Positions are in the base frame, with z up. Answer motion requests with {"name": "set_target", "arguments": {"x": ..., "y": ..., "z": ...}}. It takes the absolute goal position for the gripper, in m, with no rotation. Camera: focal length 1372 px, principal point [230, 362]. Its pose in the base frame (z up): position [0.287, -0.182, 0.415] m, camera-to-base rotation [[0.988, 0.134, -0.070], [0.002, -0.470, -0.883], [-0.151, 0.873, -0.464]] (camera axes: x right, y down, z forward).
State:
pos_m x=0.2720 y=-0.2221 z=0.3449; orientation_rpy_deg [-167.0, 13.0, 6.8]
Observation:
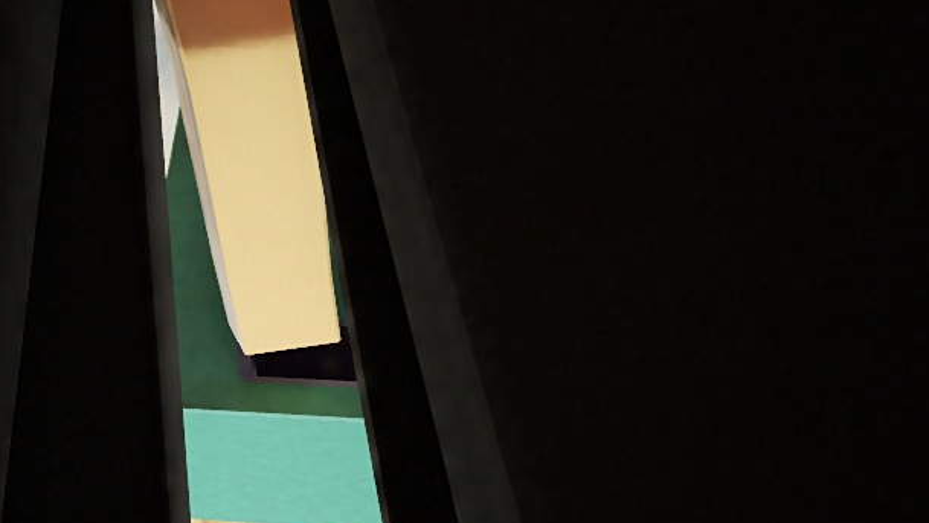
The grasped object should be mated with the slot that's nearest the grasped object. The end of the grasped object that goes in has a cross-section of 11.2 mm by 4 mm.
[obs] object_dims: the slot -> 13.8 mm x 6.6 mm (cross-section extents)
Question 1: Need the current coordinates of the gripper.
x=0.2720 y=-0.2221 z=0.3449

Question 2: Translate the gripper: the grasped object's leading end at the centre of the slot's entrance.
{"name": "set_target", "arguments": {"x": 0.2743, "y": -0.2263, "z": 0.3444}}

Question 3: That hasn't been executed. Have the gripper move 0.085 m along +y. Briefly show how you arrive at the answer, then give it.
Now at x=0.2720 y=-0.2221 z=0.3449
Move by x=0.0000 y=0.0850 z=0.0000
x: 0.2720 + 0.0000 = 0.2720
y: -0.2221 + 0.0850 = -0.1371
z: 0.3449 + 0.0000 = 0.3449
Answer: {"name": "set_target", "arguments": {"x": 0.2720, "y": -0.1371, "z": 0.3449}}
